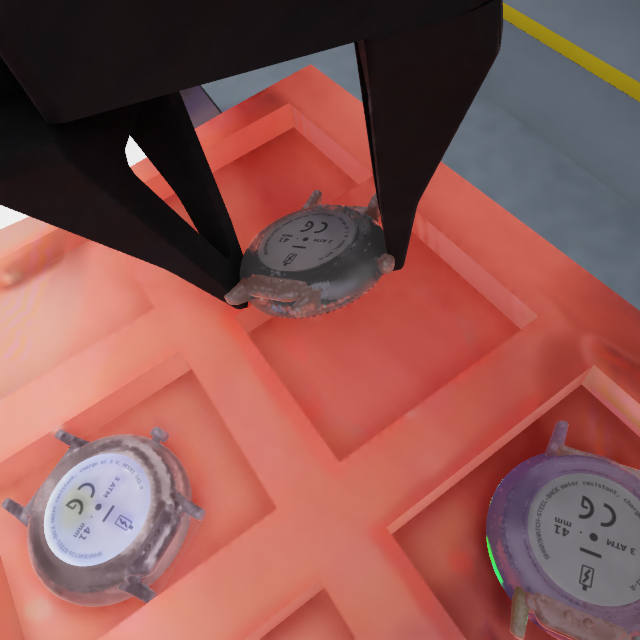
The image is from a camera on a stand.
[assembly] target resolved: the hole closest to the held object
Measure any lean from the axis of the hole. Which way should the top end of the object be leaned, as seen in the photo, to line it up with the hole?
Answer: Right
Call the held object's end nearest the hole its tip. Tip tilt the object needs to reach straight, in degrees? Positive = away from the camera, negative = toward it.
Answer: +15.0°
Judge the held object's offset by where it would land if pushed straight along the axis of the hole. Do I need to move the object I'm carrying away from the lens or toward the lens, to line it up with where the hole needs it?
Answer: I need to move it toward the lens.
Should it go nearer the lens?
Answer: Yes
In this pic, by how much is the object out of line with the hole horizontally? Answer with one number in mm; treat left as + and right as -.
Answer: +16.0 mm
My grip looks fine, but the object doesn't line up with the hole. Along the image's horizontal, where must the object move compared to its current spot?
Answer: To the right of it.
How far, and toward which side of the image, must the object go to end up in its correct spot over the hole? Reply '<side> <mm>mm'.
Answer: right 16.0mm
